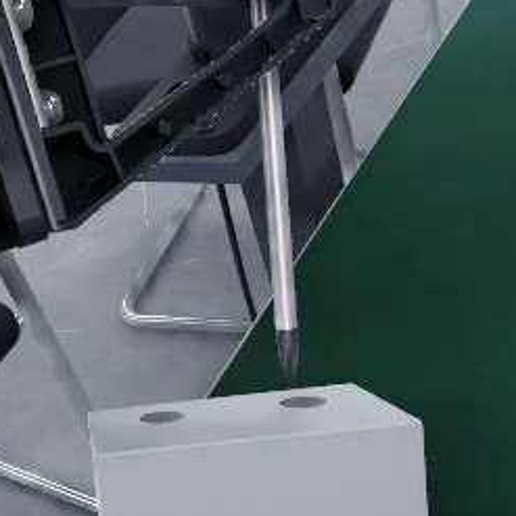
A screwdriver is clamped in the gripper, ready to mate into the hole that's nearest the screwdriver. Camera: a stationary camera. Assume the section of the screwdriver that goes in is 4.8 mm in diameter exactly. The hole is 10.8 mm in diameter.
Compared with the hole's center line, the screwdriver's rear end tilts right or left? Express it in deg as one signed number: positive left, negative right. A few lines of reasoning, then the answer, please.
Leading end at (290, 387)
50 mm back along its center line: (276, 170)
If it were straight, that would be at (274, 170)
The difference has a component of 2.4 px right
At about 4.68 px/mm, that's 2.4 / 4.68 = 0.5 mm
Its rear end leans asin(0.5 / 50) = 1° that way, so its leading end points left
Final answer: -1
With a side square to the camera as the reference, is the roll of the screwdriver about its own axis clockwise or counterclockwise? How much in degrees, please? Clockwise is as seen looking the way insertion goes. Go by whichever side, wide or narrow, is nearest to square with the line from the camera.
Can't tell exactly from this view: probably between 20 degrees clockwise and 26 degrees counterclockwise. I'd look again from closer, or from another side.
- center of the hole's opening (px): (302, 402)
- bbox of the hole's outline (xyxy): [278, 396, 326, 407]
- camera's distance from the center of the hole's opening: 20.2 cm
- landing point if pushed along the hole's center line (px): (292, 405)
